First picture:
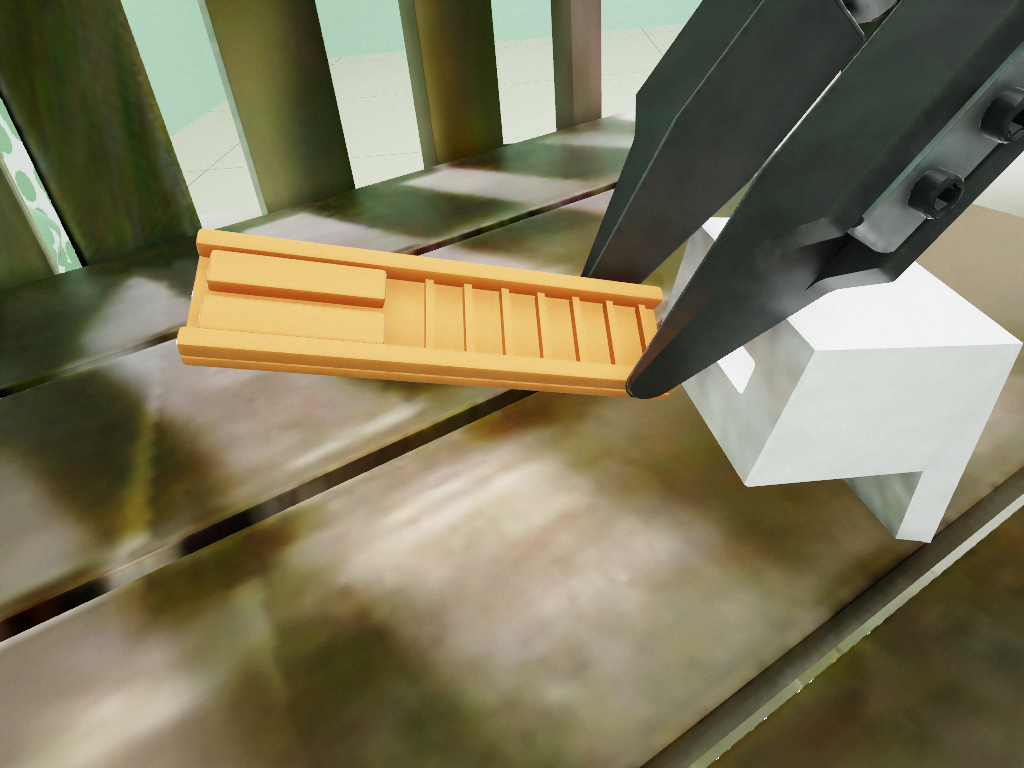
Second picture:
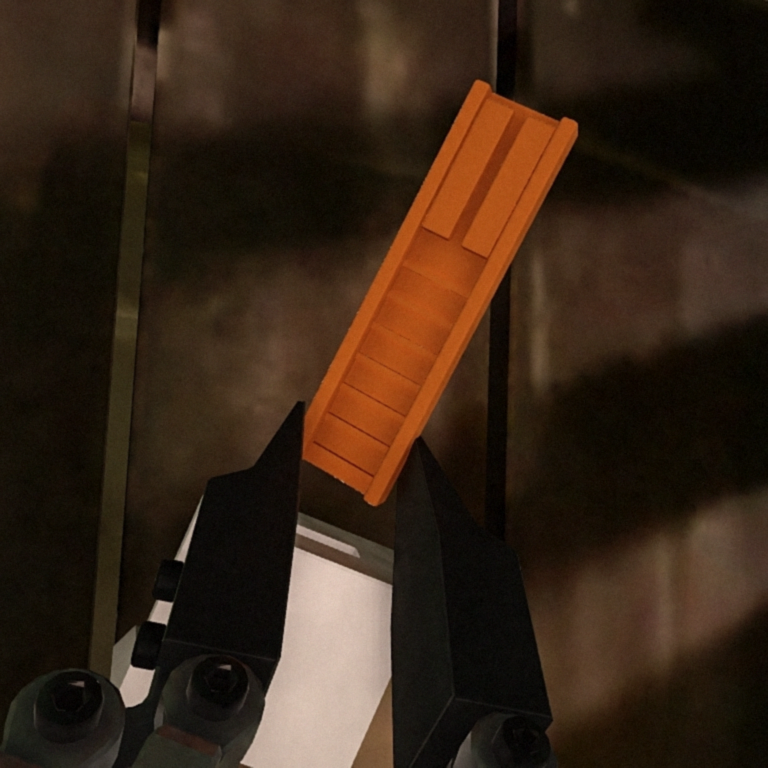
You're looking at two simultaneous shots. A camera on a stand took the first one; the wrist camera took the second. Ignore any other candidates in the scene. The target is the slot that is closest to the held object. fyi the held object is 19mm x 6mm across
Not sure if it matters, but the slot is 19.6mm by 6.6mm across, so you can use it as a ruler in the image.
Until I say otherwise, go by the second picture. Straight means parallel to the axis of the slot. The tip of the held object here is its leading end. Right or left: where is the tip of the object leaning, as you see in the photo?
left
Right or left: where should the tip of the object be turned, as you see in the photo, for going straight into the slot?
right
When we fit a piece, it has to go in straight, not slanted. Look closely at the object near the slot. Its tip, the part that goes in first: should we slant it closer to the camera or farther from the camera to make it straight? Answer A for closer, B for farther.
A
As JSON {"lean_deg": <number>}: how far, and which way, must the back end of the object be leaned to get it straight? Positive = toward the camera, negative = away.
{"lean_deg": -6}
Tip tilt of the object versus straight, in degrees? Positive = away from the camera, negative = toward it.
+6°
